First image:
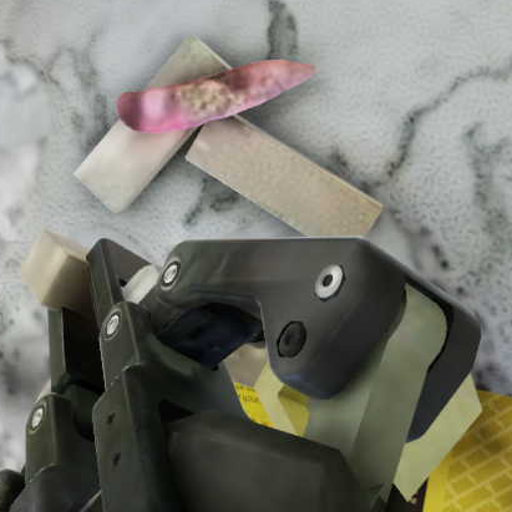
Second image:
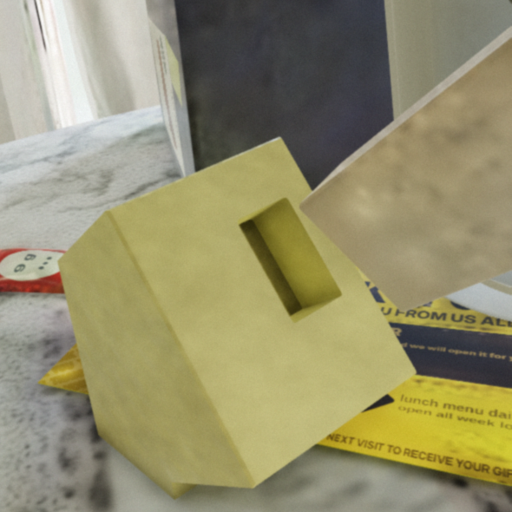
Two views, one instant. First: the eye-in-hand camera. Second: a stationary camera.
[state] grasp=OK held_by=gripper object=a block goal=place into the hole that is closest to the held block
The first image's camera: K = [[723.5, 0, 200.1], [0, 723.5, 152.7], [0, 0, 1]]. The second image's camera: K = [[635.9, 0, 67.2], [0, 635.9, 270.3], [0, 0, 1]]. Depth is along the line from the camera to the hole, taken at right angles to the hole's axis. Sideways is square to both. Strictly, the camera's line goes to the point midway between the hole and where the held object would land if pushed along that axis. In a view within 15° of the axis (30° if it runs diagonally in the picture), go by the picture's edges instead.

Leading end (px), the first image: (244, 351)
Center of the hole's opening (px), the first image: (302, 402)
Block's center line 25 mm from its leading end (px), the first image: (184, 325)
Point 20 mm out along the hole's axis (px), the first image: (256, 384)
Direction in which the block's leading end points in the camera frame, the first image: [0.75, 0.44, 0.50]
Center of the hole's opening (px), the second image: (290, 258)
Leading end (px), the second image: (370, 235)
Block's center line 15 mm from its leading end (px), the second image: (435, 196)
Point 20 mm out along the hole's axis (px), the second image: (354, 227)
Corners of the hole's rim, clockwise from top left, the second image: (236, 220), (286, 196), (342, 295), (293, 323)
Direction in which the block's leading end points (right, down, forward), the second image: [-0.21, 0.33, 0.92]
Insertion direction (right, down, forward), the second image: [-0.29, 0.27, 0.92]
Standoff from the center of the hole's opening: 30.2 mm
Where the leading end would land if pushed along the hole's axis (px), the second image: (268, 280)
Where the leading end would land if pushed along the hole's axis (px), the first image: (314, 380)

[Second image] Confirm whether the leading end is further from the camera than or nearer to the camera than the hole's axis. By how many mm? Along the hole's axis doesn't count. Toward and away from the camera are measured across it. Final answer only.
8.0 mm nearer

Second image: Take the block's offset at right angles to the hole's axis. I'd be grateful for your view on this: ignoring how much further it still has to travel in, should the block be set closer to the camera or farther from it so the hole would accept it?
farther

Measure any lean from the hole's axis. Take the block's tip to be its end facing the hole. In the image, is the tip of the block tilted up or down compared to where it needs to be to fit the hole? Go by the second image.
down

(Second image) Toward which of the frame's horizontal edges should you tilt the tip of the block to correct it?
Toward the top edge

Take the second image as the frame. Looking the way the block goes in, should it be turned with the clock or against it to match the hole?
With it

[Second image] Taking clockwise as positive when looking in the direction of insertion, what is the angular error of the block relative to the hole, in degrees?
-14°

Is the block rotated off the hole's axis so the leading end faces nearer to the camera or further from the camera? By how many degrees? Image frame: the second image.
3 deg further

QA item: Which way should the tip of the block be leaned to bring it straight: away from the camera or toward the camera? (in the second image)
The tip should be leaned 3° toward the camera.

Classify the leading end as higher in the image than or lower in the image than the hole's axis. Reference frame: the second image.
Lower

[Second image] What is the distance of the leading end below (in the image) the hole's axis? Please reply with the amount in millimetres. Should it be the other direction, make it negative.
2.4

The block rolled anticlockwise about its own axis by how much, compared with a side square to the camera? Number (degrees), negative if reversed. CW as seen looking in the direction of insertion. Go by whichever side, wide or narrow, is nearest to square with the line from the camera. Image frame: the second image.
13

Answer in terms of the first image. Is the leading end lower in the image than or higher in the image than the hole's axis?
Higher
